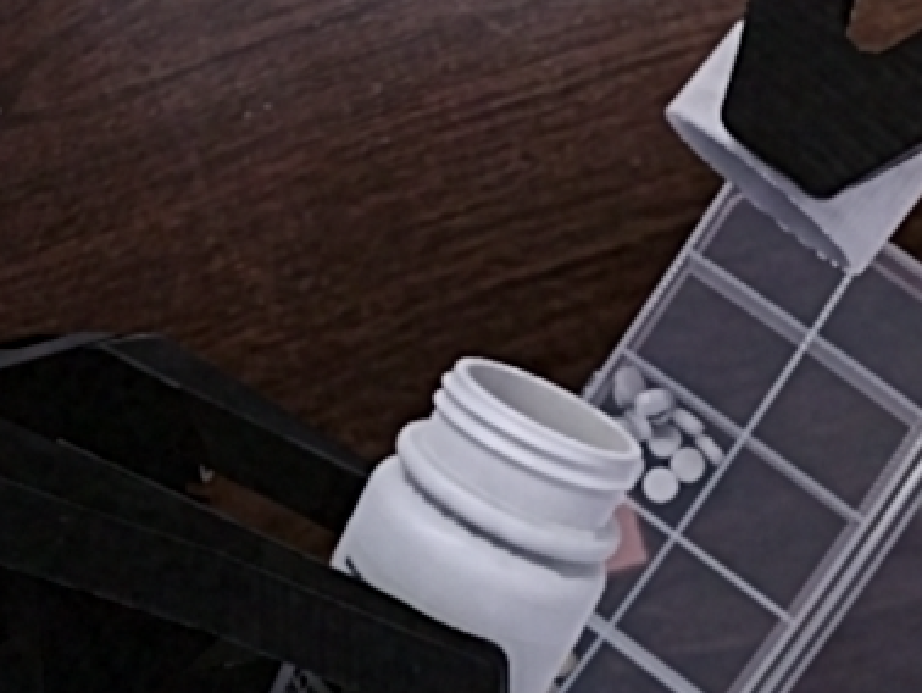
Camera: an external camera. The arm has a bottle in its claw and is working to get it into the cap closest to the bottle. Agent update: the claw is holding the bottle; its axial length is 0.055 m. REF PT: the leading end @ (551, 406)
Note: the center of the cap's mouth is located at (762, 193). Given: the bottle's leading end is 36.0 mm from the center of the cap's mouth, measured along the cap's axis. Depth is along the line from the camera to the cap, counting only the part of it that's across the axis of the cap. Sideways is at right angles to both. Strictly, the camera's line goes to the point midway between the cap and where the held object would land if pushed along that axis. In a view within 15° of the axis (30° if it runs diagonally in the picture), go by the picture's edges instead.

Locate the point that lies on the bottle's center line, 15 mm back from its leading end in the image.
(498, 512)
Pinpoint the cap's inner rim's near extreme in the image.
(772, 182)
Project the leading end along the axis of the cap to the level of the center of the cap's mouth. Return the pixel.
(741, 176)
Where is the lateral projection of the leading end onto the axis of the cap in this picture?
(570, 423)
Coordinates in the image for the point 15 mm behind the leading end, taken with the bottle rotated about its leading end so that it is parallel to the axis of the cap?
(472, 498)
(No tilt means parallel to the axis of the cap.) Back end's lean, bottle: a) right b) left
a
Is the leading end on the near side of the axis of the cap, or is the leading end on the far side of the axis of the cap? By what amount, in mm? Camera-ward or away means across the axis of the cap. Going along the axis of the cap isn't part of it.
Unclear from this view: somewhere between 6.0 mm to the near side and 5.0 mm to the far side. A closer look or another angle would help.
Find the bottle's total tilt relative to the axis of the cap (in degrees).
14°
